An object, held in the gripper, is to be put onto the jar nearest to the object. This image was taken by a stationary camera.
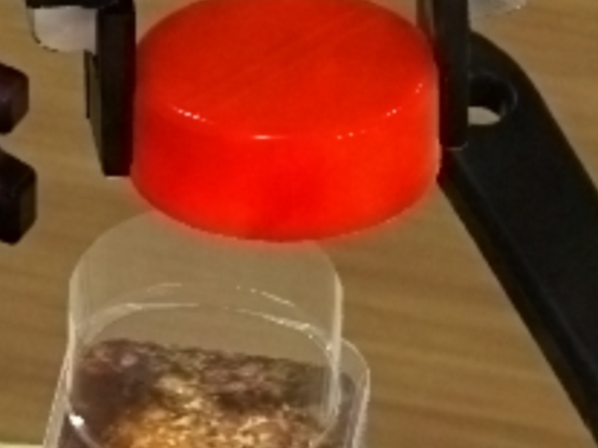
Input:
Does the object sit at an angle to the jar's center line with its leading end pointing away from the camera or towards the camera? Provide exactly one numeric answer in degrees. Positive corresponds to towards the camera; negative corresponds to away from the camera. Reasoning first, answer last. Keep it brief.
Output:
If it were straight, the object would be seen about 48° from end-on
It's seen about 59° from end-on
Its back end leans 59 - 48 = 11° away from the camera, so its leading end points towards the camera
Final answer: 11
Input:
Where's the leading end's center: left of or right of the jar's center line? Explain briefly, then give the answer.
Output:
Leading end at (283, 161), jar at (205, 297)
Gap along the axis ≈ 27.8 mm
Pushed straight on, it lands at (278, 272)
Its miss has a component of 71.7 px right
Scale that way ≈ 5.42 px/mm
Offset = 71.7 / 5.42 = 13.2 mm
Final answer: Right
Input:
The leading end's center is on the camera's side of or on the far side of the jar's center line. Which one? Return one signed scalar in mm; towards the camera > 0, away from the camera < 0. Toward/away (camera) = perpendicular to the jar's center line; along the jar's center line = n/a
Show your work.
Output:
Leading end at (283, 161), jar at (205, 297)
Gap along the axis ≈ 27.8 mm
Pushed straight on, it lands at (278, 272)
Its miss has a component of 28.0 px away from the camera
Scale that way ≈ 3.73 px/mm
Offset = 28.0 / 3.73 = 7.5 mm
Final answer: -7.5
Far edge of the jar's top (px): (210, 203)
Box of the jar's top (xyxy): [69, 204, 342, 392]
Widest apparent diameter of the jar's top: 274 px
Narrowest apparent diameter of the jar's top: 188 px
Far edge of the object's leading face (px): (287, 81)
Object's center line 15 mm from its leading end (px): (283, 90)
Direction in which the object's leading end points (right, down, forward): [0.02, 0.86, 0.51]
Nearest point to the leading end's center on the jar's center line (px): (209, 186)
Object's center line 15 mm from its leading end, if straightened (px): (286, 100)
